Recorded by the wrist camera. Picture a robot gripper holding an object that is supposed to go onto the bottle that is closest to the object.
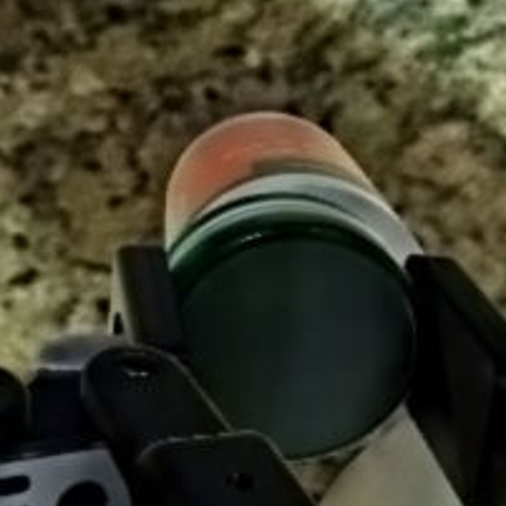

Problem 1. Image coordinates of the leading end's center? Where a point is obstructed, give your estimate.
(273, 308)
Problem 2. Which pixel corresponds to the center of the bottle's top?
(315, 356)
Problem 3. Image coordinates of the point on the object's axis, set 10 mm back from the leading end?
(285, 338)
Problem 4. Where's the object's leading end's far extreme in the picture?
(306, 412)
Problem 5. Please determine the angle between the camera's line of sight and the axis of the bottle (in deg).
24°
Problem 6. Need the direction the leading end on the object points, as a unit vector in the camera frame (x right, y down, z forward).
[0.04, -0.33, 0.94]
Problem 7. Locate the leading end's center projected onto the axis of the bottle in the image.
(326, 390)
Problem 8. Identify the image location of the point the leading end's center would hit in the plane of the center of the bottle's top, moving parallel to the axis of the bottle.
(265, 280)
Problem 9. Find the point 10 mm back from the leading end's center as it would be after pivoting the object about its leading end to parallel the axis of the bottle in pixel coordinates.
(279, 331)
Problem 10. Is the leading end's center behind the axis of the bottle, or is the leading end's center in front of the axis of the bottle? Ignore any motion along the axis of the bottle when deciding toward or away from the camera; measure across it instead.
In front
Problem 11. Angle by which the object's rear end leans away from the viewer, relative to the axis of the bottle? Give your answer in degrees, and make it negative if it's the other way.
7
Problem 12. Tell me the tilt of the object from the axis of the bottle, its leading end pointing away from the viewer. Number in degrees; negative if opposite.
-7
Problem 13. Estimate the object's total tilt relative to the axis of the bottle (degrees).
8°
